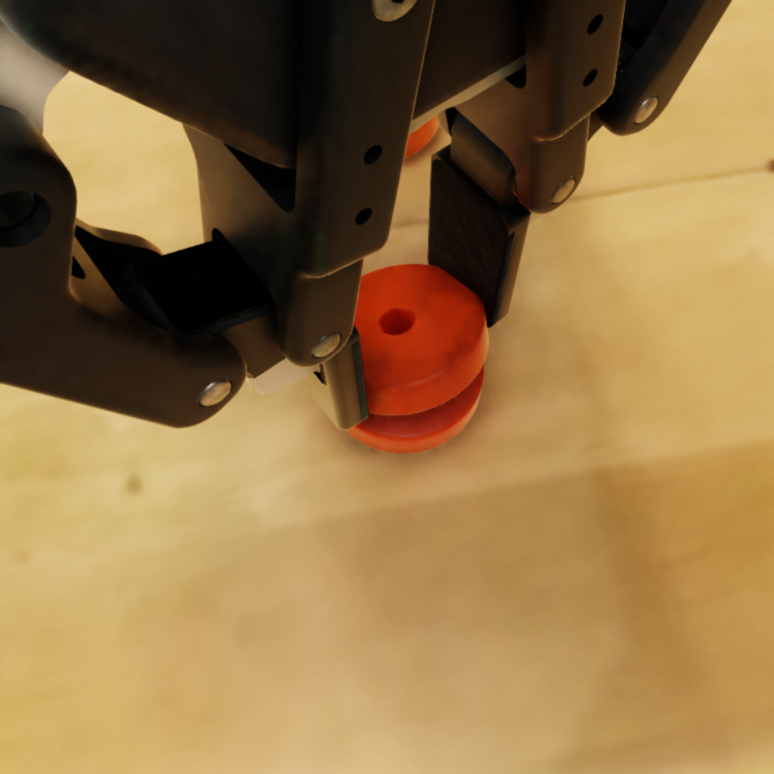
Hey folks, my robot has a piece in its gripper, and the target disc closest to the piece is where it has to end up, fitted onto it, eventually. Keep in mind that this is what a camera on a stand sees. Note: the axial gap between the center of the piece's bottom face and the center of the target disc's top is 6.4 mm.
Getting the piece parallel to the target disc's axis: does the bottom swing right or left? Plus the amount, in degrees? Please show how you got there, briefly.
Bottom at [404, 350]
10 mm back along its center line: [396, 318]
If it were straight, that would be at [405, 326]
The difference has a component of 9.4 px left
At about 4.78 px/mm, that's 9.4 / 4.78 = 2.0 mm
Its tail end leans asin(2.0 / 10) = 12° that way, so its bottom points right
=> Left, 12°
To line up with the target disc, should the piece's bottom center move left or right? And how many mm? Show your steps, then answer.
Bottom at [404, 350], target disc at [403, 364]
Gap along the axis ≈ 6.4 mm
Pushed straight on, it lands at [404, 363]
Its miss has a component of 1.2 px right
Scale that way ≈ 4.39 px/mm
Offset = 1.2 / 4.39 = 0.3 mm
=> Left, 0.3 mm
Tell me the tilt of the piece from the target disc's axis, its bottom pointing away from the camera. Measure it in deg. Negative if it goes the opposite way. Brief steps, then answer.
If it were straight, the piece would be seen about 29° from end-on
It's seen about 43° from end-on
Its tail end leans 43 - 29 = 14° away from the camera, so its bottom points toward the camera
=> -14
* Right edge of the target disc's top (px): [485, 366]
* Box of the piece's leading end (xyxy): [323, 291, 488, 417]
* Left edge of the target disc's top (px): [321, 362]
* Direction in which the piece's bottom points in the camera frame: [0.20, 0.63, 0.75]
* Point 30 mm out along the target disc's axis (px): [404, 290]
